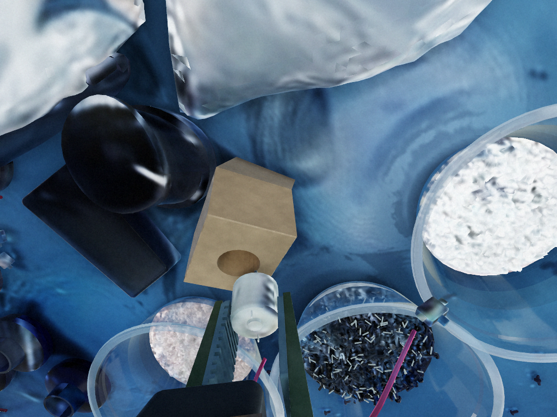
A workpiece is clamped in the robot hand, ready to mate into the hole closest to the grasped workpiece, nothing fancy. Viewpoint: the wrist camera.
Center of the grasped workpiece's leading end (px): (255, 271)
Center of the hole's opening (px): (238, 263)
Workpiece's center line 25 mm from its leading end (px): (255, 305)
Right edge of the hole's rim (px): (260, 264)
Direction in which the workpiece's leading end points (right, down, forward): [-0.05, -0.51, 0.86]
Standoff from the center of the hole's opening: 6.7 mm
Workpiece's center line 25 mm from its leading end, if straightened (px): (255, 311)
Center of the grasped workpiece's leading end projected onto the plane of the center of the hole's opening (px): (255, 261)
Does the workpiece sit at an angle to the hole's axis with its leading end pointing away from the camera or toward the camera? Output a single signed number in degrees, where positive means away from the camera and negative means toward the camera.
12
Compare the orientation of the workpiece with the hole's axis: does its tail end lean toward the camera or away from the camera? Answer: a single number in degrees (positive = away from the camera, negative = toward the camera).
-12
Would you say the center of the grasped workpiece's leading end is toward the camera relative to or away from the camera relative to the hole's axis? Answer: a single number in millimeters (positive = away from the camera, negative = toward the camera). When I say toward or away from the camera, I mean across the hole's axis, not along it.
-2.1
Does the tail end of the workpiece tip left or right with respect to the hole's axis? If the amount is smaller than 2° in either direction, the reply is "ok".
ok
